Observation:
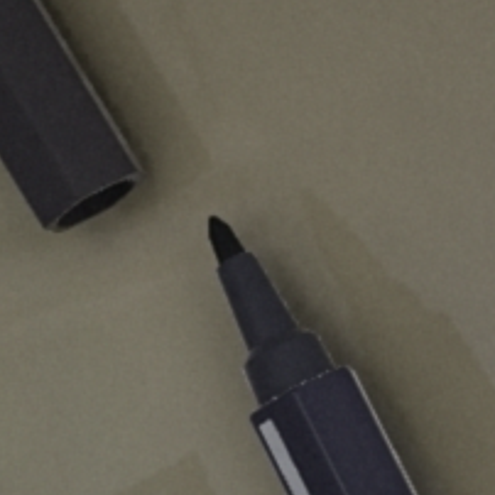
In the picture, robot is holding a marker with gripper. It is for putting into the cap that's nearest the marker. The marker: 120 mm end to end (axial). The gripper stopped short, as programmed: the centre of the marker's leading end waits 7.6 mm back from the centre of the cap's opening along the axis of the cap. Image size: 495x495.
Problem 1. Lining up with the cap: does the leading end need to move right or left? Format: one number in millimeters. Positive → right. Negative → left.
-8.3
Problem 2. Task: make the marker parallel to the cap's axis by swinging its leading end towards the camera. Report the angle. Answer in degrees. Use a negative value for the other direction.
6
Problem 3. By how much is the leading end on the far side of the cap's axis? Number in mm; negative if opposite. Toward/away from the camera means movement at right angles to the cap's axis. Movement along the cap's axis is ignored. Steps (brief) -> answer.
Leading end at (210, 215), cap at (96, 203)
Gap along the axis ≈ 7.6 mm
Pushed straight in, it lands at (164, 138)
Its miss has a component of 21.2 px closer to the camera
Scale that way ≈ 2.44 px/mm
Offset = 21.2 / 2.44 = 8.7 mm
Final answer: -8.7
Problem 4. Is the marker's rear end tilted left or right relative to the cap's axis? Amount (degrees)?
5° left
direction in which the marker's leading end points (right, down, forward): [-0.45, -0.89, 0.01]
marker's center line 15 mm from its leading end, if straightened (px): (299, 361)
